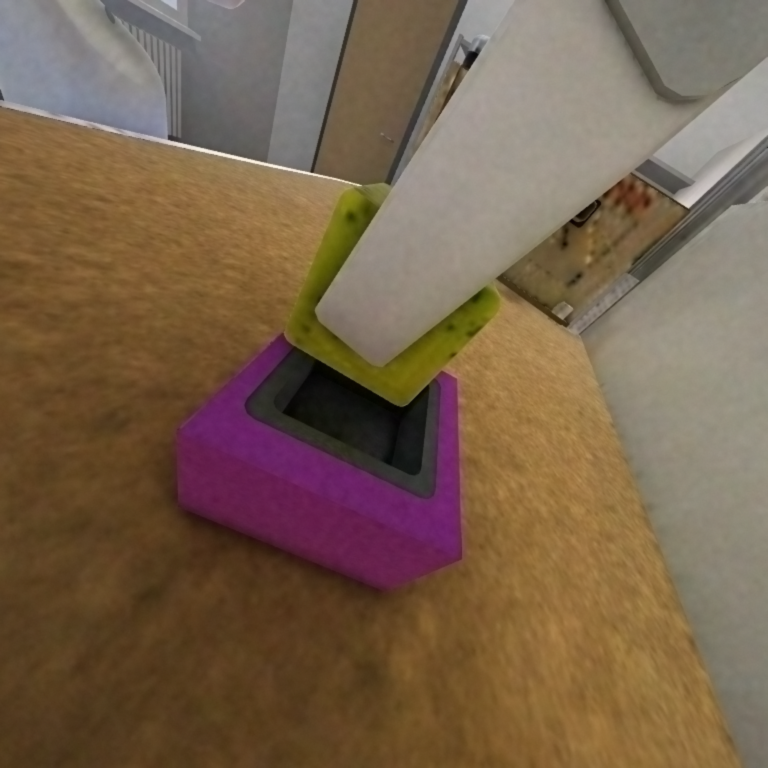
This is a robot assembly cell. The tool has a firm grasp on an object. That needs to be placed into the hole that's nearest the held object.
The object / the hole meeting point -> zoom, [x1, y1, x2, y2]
[100, 180, 480, 560]
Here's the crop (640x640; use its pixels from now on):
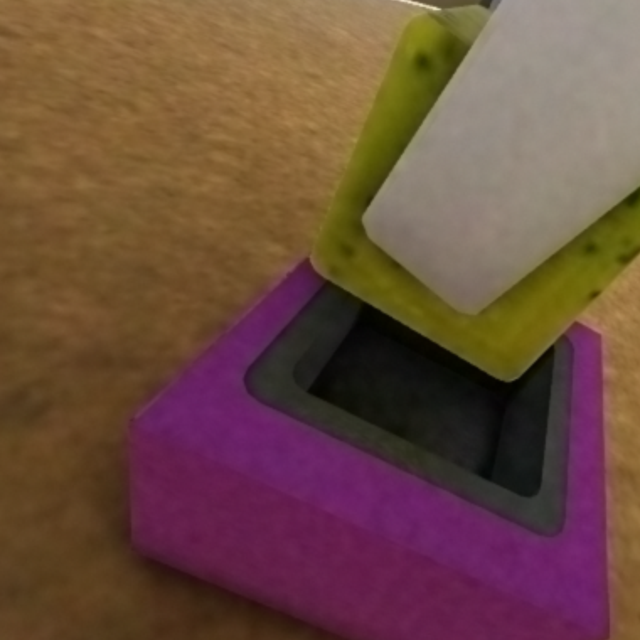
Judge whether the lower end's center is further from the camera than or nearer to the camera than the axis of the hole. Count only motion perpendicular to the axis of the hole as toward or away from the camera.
Further
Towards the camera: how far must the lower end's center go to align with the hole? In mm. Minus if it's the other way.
8
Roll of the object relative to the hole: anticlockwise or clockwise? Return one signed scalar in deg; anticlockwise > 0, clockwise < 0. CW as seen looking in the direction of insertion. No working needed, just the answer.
1
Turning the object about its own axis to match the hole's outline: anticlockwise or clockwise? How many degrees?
Clockwise, 1°
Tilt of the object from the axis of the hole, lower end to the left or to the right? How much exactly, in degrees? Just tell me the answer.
Left, 5°
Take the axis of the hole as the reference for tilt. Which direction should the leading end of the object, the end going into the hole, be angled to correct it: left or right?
right
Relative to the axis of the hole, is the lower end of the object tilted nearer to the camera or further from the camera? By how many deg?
Nearer, 1°
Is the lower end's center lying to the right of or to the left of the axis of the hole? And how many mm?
Left, 9 mm
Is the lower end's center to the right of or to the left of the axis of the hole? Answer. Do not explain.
Left
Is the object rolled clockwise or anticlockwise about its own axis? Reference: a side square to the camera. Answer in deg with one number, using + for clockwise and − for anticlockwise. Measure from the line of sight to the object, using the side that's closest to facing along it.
-4
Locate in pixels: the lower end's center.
(437, 277)
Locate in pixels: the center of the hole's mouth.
(450, 356)
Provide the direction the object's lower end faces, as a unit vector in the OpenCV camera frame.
[-0.52, 0.62, 0.58]
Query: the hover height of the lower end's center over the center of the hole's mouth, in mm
8 mm
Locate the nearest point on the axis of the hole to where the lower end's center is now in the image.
(469, 327)
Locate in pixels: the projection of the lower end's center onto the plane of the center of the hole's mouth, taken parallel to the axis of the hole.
(422, 307)
